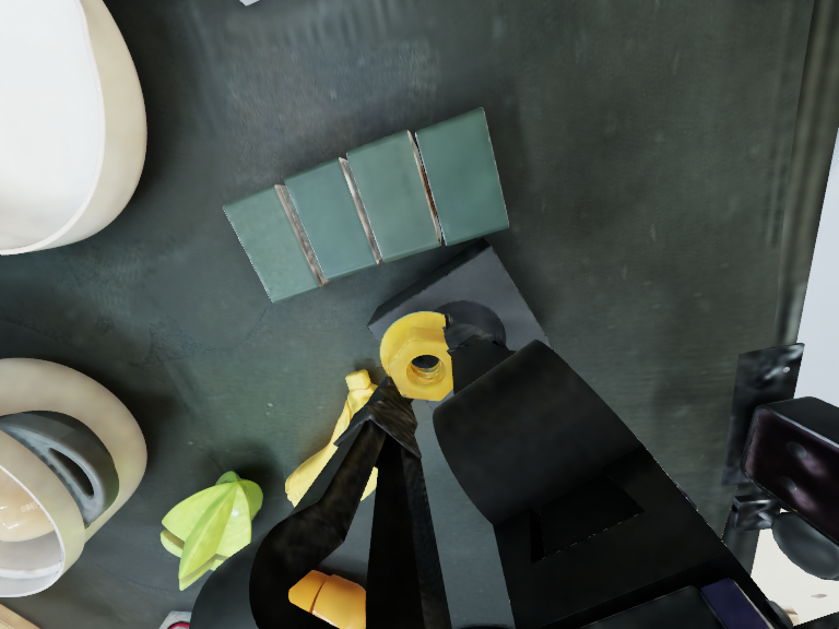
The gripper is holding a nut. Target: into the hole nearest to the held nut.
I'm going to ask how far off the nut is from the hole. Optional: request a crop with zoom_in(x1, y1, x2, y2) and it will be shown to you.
zoom_in(270, 220, 550, 500)
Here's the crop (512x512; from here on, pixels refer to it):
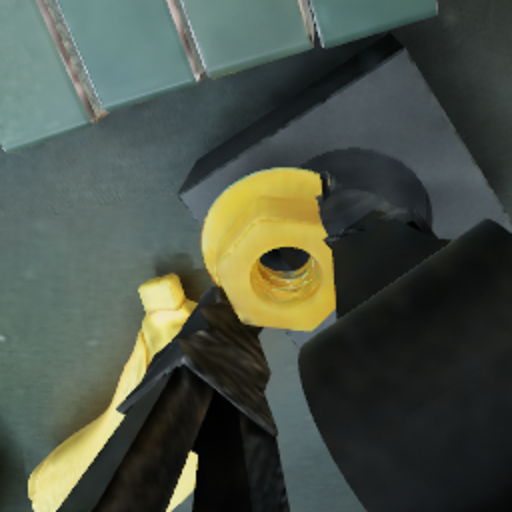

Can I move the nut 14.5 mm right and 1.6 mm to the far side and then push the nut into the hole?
Not yet. Swing the nut's tail end 3.9 deg left and 3.6 deg to the near side, pivoting on its leading end. Then make that move, and slide it straight in.
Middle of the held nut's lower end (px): x=284, y=243
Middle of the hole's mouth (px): x=351, y=223
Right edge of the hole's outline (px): x=432, y=222
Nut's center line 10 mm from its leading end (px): x=286, y=270
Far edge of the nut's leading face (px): x=287, y=311
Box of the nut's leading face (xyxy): [201, 168, 367, 311]
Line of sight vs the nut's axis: 30.6 deg
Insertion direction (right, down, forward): [0.06, -0.35, 0.94]
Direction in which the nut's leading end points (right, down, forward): [-0.01, -0.40, 0.92]
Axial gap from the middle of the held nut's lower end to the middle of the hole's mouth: 12.5 mm
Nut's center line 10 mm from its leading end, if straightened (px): x=282, y=267
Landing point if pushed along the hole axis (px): x=287, y=218
